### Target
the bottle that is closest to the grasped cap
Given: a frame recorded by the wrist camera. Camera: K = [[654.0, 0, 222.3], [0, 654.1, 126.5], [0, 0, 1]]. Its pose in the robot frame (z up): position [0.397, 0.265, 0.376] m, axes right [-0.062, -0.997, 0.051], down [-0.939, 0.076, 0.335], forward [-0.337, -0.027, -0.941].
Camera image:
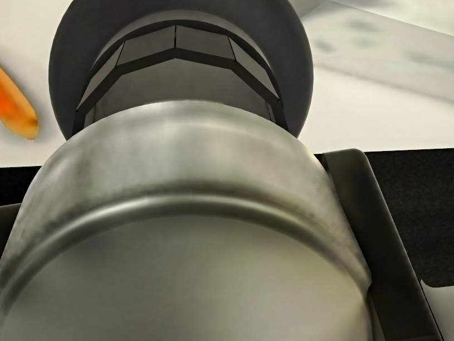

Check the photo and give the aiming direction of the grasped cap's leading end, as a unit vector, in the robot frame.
[0.11, 0.02, -0.99]
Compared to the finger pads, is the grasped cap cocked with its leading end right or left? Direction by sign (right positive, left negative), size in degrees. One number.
-2
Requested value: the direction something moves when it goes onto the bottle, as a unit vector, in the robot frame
[0.00, 0.00, -1.00]
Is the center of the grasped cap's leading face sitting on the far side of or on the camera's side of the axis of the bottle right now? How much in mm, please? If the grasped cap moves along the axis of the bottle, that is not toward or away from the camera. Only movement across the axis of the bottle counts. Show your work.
Leading end at [183, 248], bottle at [181, 160]
Gap along the axis ≈ 28.1 mm
Pushed straight on, it lands at [184, 174]
Its miss has a component of 14.4 px away from the camera
Scale that way ≈ 4.75 px/mm
Offset = 14.4 / 4.75 = 3.0 mm
=> 3.0 mm to the far side
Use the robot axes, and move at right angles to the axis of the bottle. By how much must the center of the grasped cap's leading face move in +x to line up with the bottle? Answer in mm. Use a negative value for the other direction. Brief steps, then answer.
Move right ≈ -0.5 mm, along [-0.10, -1.00, 0.00]
Move away from the camera ≈ -3.0 mm, along [-1.00, 0.10, 0.00]
x: -0.5 × -0.1 + -3.0 × -1.0 = 3.0 mm
=> 3.0
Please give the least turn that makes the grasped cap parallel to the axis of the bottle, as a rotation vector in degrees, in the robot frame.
[-1, 6, 0]
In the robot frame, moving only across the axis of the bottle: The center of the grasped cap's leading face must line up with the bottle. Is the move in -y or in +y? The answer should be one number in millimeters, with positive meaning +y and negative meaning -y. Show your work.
Move right ≈ -0.5 mm, along [-0.10, -1.00, 0.00]
Move away from the camera ≈ -3.0 mm, along [-1.00, 0.10, 0.00]
y: -0.5 × -1.0 + -3.0 × 0.1 = 0.2 mm
=> 0.2
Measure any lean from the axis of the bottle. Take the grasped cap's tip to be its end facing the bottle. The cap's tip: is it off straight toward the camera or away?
Toward, by 6°.
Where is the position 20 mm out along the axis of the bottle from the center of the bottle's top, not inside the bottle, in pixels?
[180, 206]
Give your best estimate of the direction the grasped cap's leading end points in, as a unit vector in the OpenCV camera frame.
[-0.08, -0.44, 0.90]
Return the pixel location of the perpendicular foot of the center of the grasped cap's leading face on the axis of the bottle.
[180, 230]
